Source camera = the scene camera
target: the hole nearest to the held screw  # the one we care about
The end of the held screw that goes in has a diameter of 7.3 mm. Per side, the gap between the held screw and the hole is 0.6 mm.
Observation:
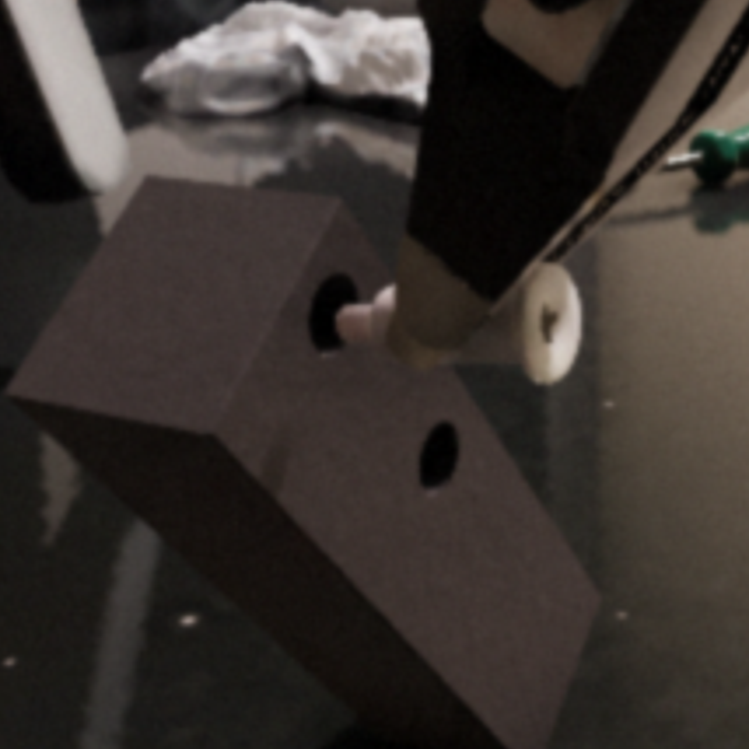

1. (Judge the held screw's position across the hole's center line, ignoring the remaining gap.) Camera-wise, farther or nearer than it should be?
Nearer
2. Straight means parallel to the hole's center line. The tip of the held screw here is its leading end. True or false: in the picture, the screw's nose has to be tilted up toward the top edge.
True
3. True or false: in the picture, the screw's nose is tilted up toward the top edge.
False
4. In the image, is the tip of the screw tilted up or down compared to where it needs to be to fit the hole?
down
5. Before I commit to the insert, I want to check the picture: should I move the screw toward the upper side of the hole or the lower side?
Move it toward the upper side in the picture.
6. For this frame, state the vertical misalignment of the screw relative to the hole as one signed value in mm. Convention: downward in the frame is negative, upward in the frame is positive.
-0.8 mm
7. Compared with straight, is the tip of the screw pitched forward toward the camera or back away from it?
The tip is pitched back away from the camera.
